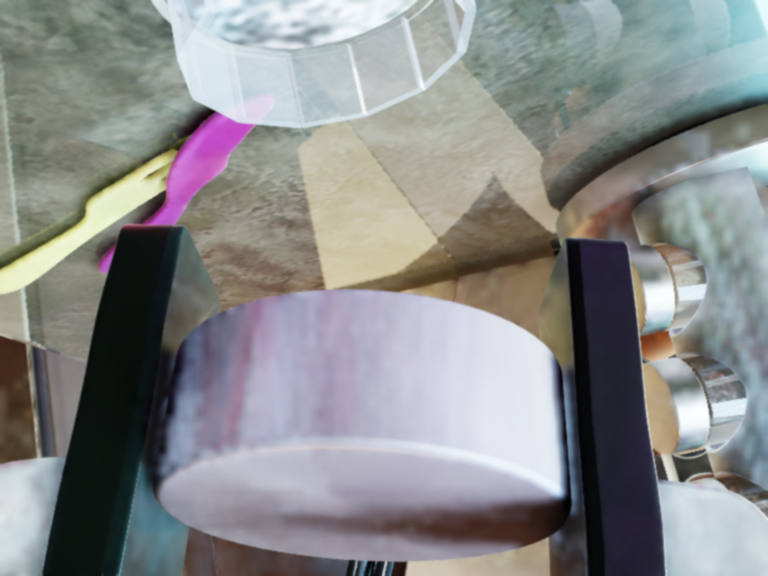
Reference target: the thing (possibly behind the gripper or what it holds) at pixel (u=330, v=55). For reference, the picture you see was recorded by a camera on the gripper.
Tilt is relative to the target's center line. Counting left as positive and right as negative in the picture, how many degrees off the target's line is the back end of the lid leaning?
14°
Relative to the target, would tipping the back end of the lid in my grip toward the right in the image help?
Yes
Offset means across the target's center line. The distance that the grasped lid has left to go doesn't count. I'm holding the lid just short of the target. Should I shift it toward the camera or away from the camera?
I should shift it toward the camera.
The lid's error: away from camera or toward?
Away from the camera.
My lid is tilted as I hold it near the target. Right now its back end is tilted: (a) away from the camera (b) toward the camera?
b
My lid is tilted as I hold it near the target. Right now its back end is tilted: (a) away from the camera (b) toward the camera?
b
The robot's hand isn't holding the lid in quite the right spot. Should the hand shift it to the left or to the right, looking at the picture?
It should shift it to the right.
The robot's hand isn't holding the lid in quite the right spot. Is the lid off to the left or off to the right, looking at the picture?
It's off to the left.
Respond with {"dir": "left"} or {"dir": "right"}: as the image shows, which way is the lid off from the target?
{"dir": "left"}
